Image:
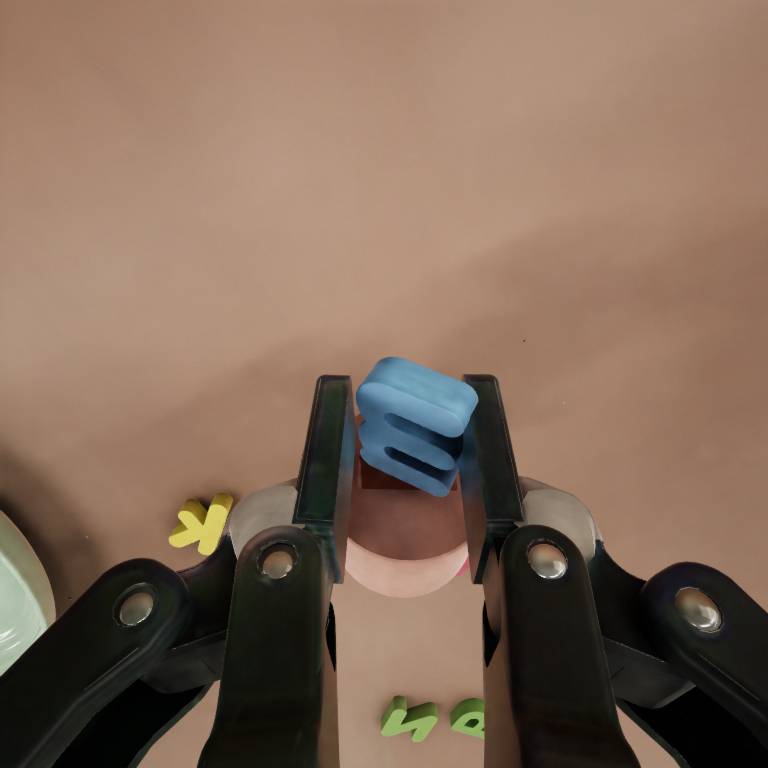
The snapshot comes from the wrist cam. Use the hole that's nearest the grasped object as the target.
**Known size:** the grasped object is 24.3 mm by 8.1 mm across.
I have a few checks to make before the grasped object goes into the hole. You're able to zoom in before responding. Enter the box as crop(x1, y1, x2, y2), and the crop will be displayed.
crop(320, 350, 520, 550)
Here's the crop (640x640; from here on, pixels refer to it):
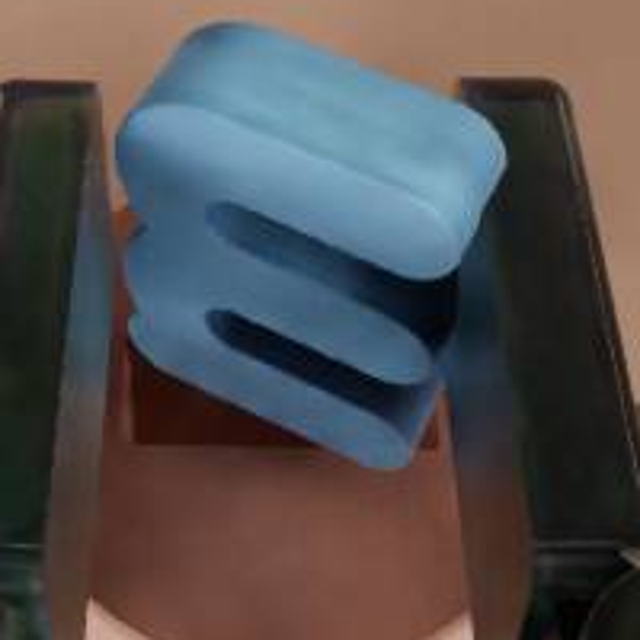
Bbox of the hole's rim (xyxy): [119, 336, 440, 450]
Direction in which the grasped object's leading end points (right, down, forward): [-0.01, 0.61, 0.79]
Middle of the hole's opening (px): [278, 392]
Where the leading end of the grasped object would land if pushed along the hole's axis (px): [278, 398]
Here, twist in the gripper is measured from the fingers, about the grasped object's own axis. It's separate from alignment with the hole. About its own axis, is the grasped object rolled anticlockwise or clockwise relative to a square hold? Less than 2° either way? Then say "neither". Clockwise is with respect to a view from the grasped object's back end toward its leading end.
Clockwise
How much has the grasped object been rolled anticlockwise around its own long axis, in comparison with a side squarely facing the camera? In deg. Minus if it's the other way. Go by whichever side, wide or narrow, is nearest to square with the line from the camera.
-20
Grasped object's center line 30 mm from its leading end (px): [305, 160]
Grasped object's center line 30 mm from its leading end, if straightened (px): [304, 163]
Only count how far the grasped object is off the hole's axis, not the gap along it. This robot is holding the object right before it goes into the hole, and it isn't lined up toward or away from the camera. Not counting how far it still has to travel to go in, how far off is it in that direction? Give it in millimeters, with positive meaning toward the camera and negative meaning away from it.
+0.6 mm
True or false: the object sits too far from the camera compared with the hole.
False
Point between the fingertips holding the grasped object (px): [291, 187]
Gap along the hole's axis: 3.8 mm
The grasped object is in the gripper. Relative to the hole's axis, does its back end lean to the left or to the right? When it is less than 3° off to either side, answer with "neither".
neither
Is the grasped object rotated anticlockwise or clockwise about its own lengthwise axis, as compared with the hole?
Clockwise
